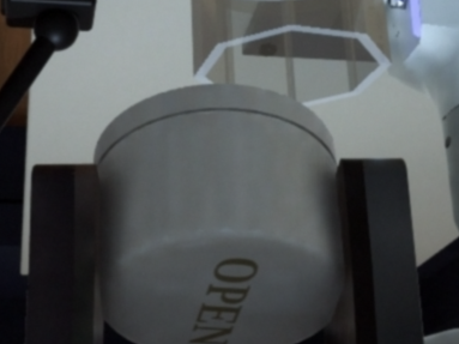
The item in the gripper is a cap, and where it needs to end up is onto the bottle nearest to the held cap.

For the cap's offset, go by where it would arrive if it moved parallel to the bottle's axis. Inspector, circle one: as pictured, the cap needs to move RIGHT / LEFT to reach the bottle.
Right

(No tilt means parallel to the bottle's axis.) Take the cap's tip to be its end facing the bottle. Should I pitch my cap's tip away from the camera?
No.

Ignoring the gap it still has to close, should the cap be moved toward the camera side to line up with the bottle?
Yes

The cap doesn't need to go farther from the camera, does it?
No, it doesn't.

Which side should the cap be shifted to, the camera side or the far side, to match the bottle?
The camera side, 3 mm.
